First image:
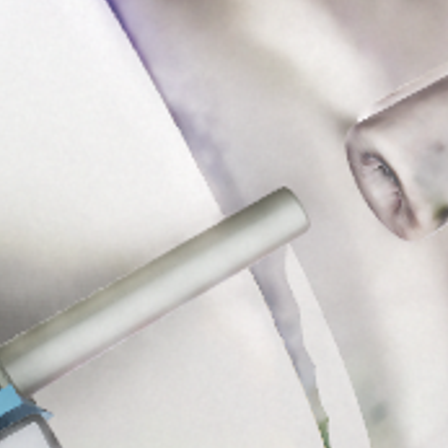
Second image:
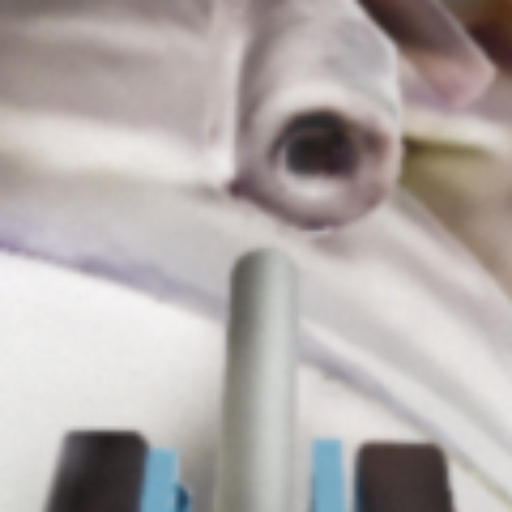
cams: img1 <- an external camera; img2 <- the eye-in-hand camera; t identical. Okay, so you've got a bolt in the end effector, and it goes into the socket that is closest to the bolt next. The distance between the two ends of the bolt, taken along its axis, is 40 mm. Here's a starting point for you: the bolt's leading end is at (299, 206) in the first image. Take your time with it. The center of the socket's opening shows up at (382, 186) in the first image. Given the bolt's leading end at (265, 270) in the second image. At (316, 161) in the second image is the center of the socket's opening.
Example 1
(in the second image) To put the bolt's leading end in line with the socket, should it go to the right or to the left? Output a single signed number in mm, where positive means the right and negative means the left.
4
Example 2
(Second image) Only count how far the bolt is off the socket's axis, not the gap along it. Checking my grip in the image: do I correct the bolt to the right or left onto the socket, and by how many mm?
Right, 4 mm
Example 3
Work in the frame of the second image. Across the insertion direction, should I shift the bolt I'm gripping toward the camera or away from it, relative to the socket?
I should shift it toward the camera.
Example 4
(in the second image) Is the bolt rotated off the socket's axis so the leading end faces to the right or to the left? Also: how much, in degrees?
Left, 1°
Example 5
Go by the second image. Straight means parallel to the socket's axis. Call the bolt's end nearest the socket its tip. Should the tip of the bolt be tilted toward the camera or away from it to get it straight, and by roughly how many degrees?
Away from the camera, 6°
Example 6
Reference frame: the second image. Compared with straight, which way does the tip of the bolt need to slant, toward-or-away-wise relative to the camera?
Away from the camera
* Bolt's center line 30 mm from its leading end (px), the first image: (48, 351)
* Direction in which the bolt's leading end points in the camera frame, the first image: [0.80, -0.49, 0.35]
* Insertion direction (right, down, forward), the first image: [0.78, -0.45, 0.44]
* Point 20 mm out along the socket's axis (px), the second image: (312, 295)
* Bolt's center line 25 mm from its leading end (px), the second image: (255, 486)
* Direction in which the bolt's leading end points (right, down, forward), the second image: [0.04, -0.58, 0.81]
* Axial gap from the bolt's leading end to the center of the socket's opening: 7 mm
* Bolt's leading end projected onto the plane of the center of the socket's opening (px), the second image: (268, 225)
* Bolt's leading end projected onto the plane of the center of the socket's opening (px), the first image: (350, 179)
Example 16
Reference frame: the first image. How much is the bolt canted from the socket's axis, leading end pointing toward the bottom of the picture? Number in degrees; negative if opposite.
-2
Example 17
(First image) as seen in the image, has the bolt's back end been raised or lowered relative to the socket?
it's been lowered.
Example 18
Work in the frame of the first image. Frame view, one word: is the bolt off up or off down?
up
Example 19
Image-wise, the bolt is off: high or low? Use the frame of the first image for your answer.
High
